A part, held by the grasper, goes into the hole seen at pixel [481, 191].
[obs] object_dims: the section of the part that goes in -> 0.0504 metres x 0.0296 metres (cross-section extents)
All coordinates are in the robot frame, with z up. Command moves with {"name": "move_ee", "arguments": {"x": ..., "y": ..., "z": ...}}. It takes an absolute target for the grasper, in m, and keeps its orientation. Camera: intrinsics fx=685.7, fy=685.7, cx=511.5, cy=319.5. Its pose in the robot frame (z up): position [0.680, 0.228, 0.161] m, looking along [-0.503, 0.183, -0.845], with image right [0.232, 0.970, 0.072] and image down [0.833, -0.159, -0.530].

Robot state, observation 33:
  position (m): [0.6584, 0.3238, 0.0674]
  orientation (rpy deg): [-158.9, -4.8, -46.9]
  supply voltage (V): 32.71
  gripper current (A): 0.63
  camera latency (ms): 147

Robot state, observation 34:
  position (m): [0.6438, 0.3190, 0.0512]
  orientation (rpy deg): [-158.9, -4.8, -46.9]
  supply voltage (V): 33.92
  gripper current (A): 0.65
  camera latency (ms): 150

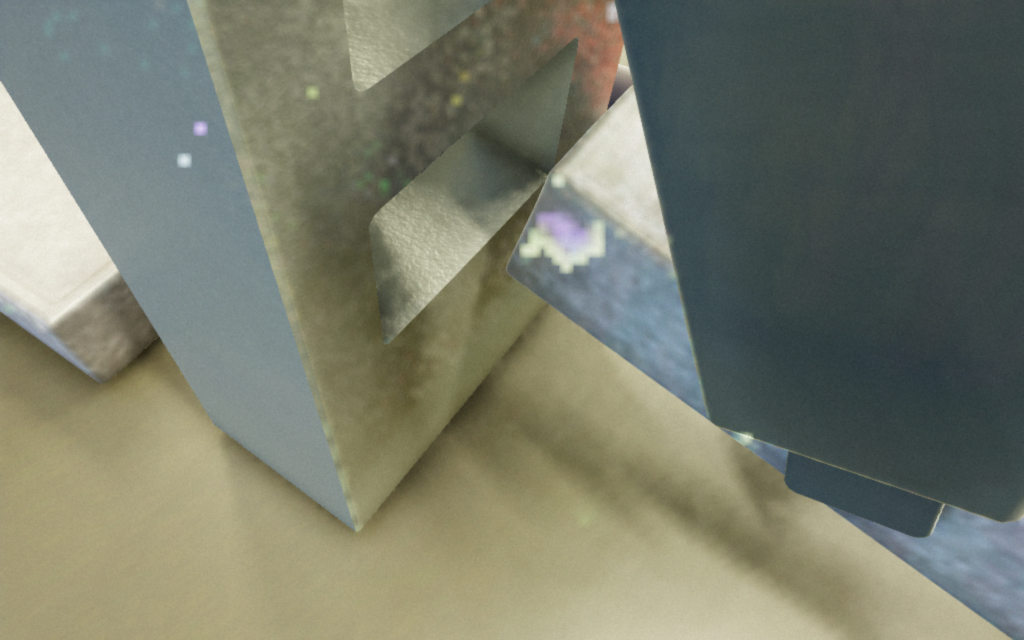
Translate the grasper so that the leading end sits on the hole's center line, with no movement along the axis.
{"name": "move_ee", "arguments": {"x": 0.6628, "y": 0.2983, "z": 0.0608}}

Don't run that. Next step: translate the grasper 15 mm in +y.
{"name": "move_ee", "arguments": {"x": 0.6438, "y": 0.3340, "z": 0.0512}}
